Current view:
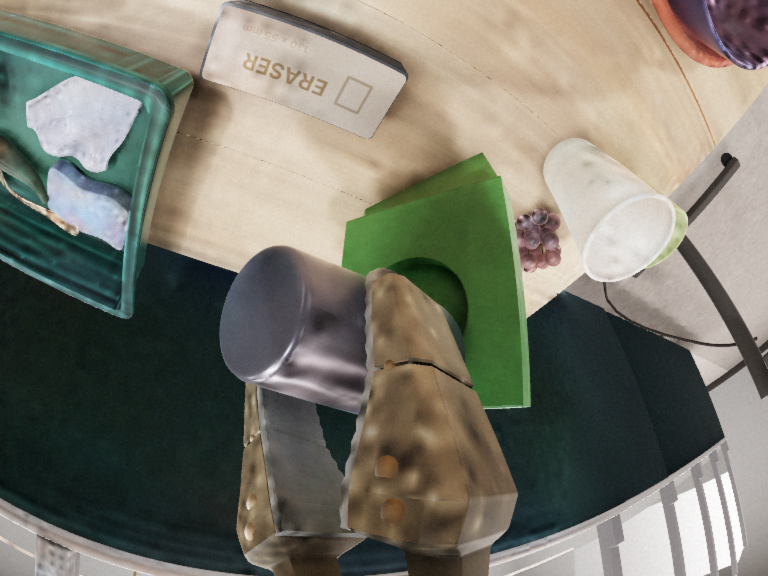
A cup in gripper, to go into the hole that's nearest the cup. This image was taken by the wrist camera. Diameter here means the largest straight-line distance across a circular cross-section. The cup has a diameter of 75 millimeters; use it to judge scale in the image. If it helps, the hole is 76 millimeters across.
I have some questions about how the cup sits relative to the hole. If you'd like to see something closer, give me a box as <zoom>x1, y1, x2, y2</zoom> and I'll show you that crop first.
<zoom>220, 150, 620, 550</zoom>
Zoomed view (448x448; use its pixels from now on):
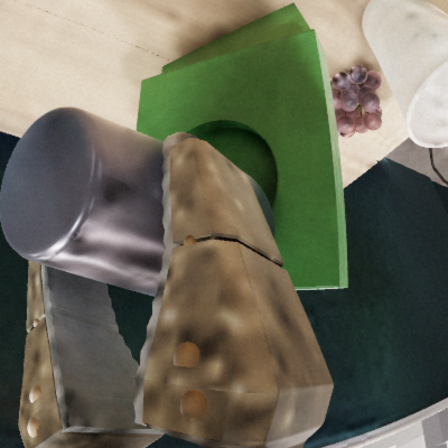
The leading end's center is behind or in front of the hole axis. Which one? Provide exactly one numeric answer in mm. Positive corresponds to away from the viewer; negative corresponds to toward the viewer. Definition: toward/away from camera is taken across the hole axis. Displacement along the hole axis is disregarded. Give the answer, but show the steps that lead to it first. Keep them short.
Leading end at (205, 234), hole at (209, 186)
Gap along the axis ≈ 0.6 mm
Pushed straight in, it lands at (205, 235)
Its miss has a component of 16.5 px toward the viewer
Scale that way ≈ 1.64 px/mm
Offset = 16.5 / 1.64 = 10.1 mm
So: -10.1
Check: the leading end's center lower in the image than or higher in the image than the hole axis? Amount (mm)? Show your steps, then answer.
Leading end at (205, 234), hole at (209, 186)
Gap along the axis ≈ 0.6 mm
Pushed straight in, it lands at (205, 235)
Its miss has a component of 46.4 px toward the bottom of the picture
Scale that way ≈ 1.93 px/mm
Offset = 46.4 / 1.93 = 24.0 mm
So: lower, 24.0 mm
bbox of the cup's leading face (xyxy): [146, 165, 275, 308]
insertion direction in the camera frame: [0.53, 0.33, 0.78]
